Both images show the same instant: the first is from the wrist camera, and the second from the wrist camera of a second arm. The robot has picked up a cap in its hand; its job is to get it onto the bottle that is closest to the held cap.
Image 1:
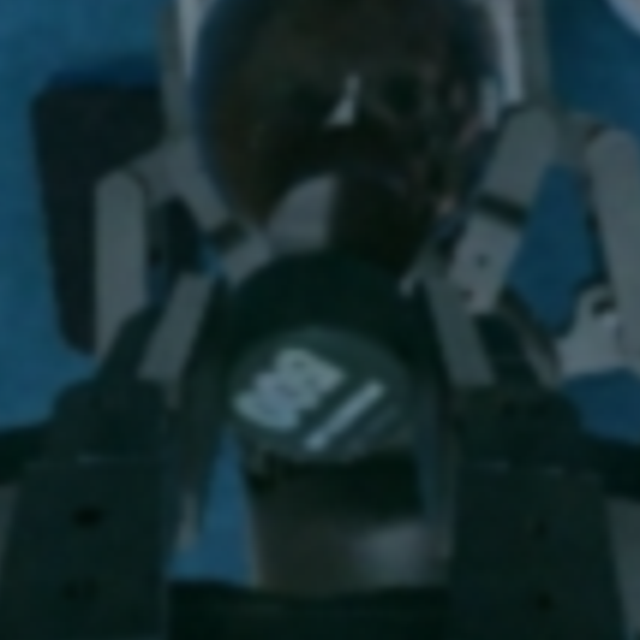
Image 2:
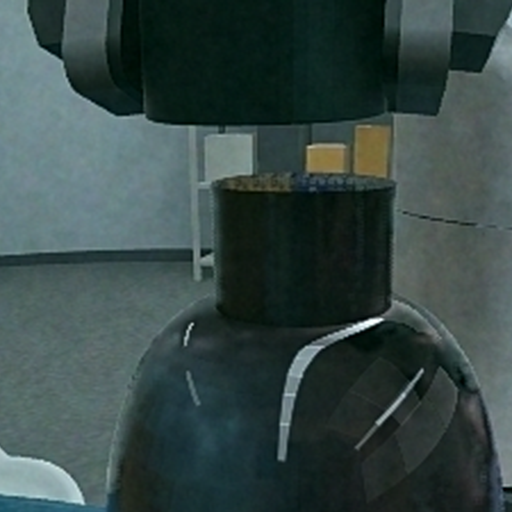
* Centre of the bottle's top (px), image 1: (343,241)
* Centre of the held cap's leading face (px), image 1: (319,319)
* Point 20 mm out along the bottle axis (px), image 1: (342,320)
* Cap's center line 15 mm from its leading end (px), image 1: (317,396)
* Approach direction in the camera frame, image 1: [0.05, -0.44, 0.90]
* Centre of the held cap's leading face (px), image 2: (265,108)
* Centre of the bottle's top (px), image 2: (303,179)
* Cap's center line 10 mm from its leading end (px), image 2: (265,27)
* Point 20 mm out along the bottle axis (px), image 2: (305,30)
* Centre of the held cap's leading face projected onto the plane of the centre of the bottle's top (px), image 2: (266,186)
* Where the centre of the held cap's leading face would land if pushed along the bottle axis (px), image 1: (321,282)
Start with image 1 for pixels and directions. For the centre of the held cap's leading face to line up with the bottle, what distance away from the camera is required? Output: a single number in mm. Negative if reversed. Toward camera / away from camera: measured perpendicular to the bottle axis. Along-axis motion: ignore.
-8.1
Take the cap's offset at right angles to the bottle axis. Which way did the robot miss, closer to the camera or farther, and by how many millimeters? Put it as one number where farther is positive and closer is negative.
+8.1 mm
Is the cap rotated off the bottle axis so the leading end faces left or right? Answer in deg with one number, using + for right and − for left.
-1
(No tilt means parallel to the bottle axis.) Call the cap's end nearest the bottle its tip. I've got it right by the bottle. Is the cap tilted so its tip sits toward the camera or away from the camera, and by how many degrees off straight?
Tip toward the camera, 7°
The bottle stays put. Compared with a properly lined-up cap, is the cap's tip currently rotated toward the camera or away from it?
The tip is rotated 7° toward the camera.
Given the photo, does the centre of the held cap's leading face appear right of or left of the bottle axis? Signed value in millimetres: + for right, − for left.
-3.4
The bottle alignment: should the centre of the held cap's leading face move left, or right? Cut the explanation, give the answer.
Right
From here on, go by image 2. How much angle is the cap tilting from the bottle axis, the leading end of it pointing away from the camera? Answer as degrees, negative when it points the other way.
7
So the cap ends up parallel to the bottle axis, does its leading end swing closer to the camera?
Yes
